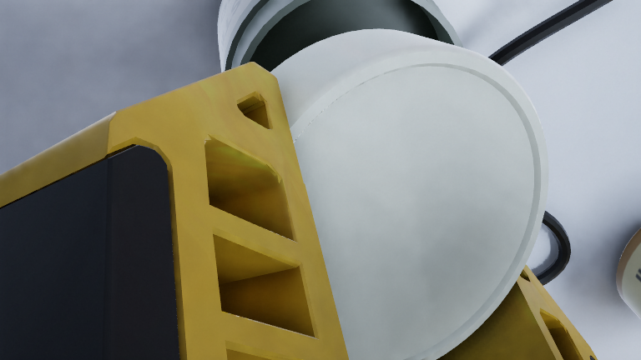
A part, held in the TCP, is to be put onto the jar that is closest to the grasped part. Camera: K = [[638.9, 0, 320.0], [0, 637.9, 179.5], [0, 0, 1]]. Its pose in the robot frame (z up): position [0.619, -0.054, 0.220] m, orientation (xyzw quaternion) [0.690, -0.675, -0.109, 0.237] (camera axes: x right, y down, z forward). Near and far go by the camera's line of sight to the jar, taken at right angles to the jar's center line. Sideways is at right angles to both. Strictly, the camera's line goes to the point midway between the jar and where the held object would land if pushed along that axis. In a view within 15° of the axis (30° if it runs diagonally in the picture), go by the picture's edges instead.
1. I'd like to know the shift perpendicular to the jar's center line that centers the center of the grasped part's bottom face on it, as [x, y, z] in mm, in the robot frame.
[5.3, -4.2, 0.0]
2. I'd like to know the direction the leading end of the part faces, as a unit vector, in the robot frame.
[-0.12, 0.27, -0.96]
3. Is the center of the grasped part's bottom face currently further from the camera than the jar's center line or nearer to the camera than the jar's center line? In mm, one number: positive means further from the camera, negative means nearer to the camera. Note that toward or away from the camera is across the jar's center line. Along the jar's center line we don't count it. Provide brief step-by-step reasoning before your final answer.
Leading end at (361, 193), jar at (354, 104)
Gap along the axis ≈ 26.6 mm
Pushed straight on, it lands at (331, 129)
Its miss has a component of 11.3 px further from the camera
Scale that way ≈ 4.47 px/mm
Offset = 11.3 / 4.47 = 2.5 mm
Final answer: +2.5
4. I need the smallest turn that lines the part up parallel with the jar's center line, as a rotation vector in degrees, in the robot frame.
[-15, -7, 0]
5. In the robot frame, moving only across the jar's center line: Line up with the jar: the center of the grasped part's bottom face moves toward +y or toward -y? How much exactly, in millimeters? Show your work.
Move to the right ≈ 6.3 mm, along [0.49, -0.87, 0.00]
Move further from the camera ≈ -2.5 mm, along [-0.87, -0.49, 0.00]
y: 6.3 × -0.87 + -2.5 × -0.49 = -4.3 mm
Final answer: -y, 4.3 mm
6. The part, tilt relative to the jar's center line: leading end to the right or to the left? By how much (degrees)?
left, 17°
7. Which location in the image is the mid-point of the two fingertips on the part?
(362, 159)
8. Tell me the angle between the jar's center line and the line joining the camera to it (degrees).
25°
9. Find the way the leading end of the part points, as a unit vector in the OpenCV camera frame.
[-0.43, -0.34, 0.83]
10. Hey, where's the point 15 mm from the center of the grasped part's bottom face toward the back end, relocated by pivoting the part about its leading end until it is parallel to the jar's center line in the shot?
(384, 244)
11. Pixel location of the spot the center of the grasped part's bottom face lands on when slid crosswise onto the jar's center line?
(389, 165)
